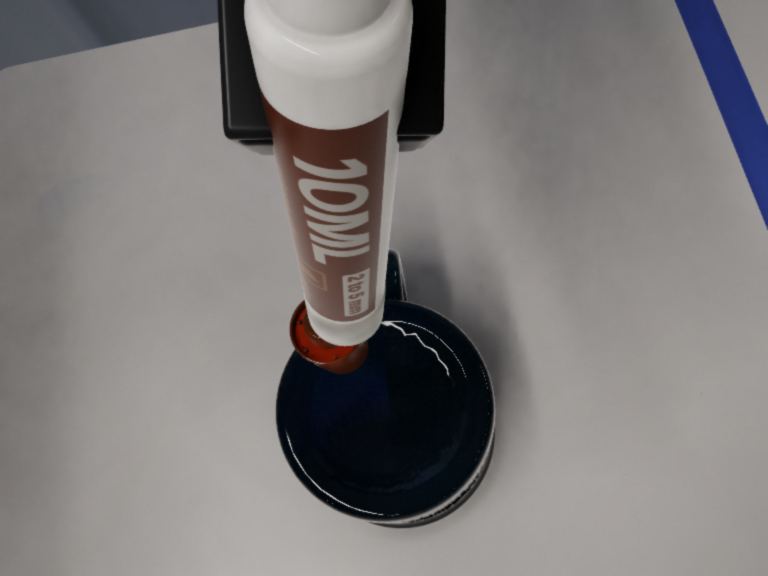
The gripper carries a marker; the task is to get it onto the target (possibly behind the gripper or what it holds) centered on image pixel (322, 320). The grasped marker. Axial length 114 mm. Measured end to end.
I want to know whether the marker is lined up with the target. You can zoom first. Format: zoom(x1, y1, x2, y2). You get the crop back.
zoom(250, 180, 430, 360)
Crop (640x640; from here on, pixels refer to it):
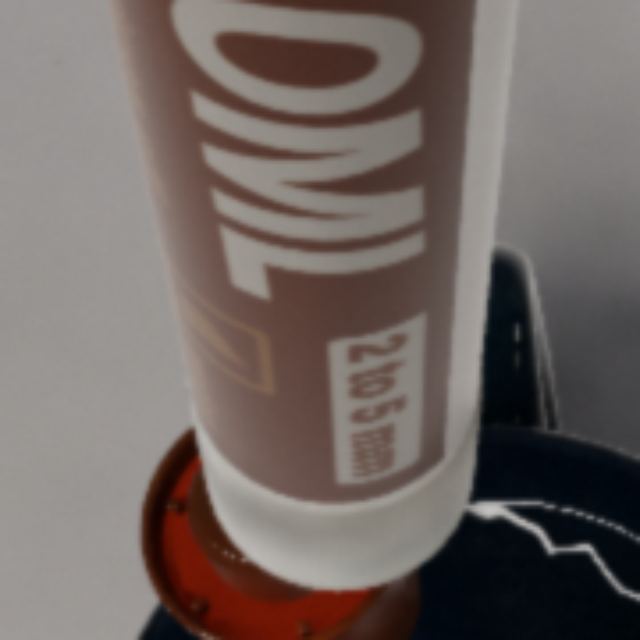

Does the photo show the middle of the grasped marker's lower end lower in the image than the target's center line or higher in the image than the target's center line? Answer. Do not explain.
Higher

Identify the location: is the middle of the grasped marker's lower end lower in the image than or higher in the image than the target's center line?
Higher

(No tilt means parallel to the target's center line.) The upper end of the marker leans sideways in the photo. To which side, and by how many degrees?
Right, 9°

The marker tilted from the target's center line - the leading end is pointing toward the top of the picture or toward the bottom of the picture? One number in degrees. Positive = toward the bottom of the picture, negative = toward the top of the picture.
3

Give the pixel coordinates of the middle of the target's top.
[256, 499]

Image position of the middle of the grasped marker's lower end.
[340, 464]

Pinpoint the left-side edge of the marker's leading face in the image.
[206, 462]

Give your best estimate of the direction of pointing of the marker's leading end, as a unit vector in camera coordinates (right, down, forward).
[-0.04, 0.38, 0.92]

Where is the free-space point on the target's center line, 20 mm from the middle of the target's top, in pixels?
[187, 403]

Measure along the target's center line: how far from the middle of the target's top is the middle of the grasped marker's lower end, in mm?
2.3 mm

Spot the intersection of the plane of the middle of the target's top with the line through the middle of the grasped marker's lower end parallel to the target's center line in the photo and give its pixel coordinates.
[346, 474]

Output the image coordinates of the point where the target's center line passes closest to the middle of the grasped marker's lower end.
[249, 490]
